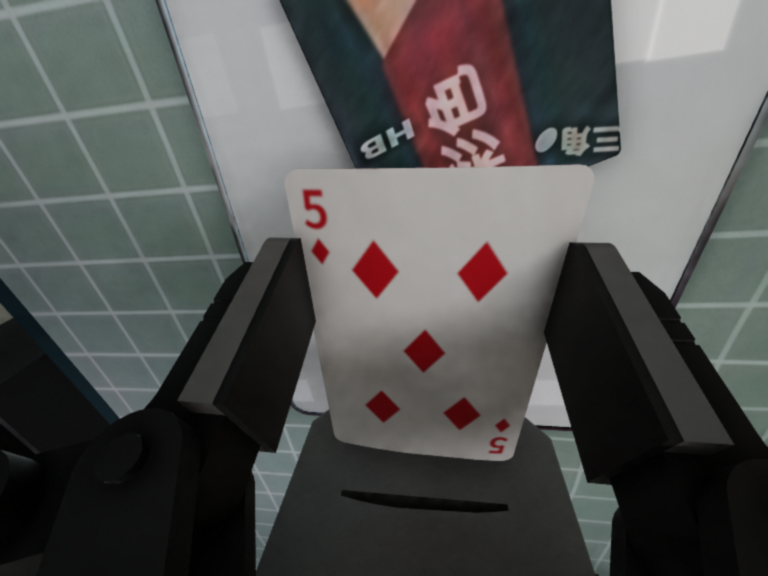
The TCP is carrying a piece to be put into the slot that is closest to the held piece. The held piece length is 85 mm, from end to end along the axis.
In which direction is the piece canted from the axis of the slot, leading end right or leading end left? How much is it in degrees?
3° left

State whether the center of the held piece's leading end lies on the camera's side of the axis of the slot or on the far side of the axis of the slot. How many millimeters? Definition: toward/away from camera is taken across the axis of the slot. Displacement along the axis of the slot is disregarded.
3 mm to the far side

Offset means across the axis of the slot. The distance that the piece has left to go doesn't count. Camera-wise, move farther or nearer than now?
Nearer

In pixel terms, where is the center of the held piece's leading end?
[419, 452]

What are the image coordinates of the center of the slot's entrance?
[421, 503]

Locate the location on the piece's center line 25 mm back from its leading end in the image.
[422, 398]

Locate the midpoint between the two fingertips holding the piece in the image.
[427, 281]

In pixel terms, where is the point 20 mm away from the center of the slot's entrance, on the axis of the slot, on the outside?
[419, 471]

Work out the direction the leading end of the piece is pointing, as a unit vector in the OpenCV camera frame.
[0.03, 0.85, 0.52]

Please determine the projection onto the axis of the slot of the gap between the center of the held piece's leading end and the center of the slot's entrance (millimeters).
25

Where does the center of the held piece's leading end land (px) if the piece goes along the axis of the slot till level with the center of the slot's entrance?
[421, 493]
